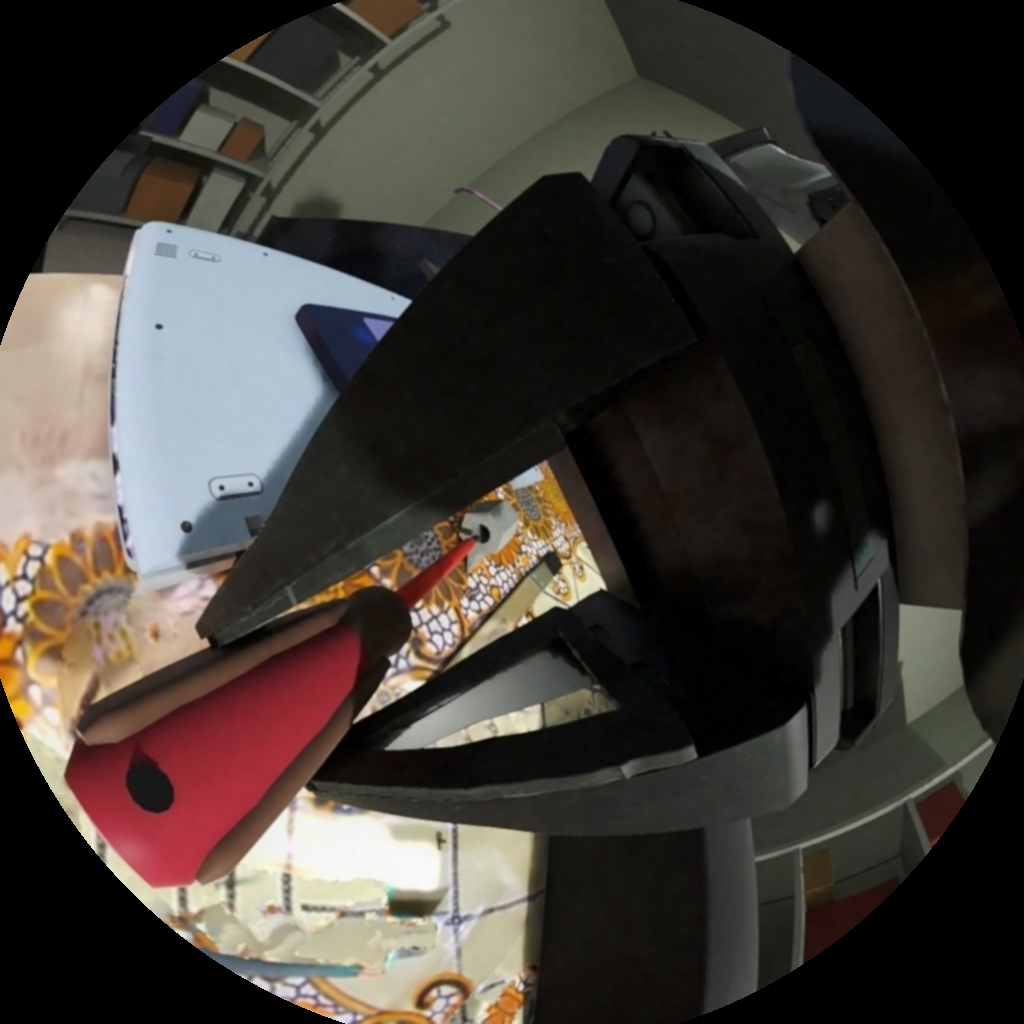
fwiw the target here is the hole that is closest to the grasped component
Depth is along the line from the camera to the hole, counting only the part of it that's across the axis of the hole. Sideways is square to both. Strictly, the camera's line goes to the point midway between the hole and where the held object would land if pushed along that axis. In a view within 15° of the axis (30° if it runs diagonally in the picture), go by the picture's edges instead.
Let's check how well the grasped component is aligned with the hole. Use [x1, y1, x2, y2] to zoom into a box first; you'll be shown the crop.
[410, 470, 510, 570]
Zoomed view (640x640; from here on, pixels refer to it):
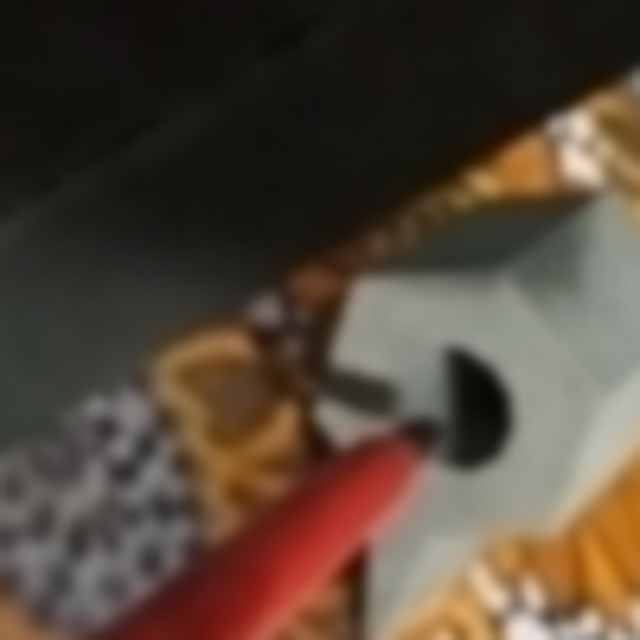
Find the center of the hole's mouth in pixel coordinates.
x=453, y=408
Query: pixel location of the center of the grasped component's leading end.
x=433, y=425
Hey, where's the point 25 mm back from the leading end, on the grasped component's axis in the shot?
x=348, y=489
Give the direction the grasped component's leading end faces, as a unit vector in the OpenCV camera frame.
[0.17, -0.13, 0.98]
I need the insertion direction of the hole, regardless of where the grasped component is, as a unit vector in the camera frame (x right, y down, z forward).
[0.34, -0.29, 0.89]
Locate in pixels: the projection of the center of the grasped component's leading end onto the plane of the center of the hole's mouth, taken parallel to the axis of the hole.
x=441, y=419
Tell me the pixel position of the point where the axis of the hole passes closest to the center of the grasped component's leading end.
x=445, y=414
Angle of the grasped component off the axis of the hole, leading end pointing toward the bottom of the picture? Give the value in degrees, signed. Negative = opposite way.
1
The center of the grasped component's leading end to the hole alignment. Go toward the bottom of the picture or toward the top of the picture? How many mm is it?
0.1 mm up
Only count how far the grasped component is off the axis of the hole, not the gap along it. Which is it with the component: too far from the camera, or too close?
Too far from the camera, 1.7 mm.
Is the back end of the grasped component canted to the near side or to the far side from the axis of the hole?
Near side
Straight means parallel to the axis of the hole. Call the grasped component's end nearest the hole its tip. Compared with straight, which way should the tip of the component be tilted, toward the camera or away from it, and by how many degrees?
Toward the camera, 14°
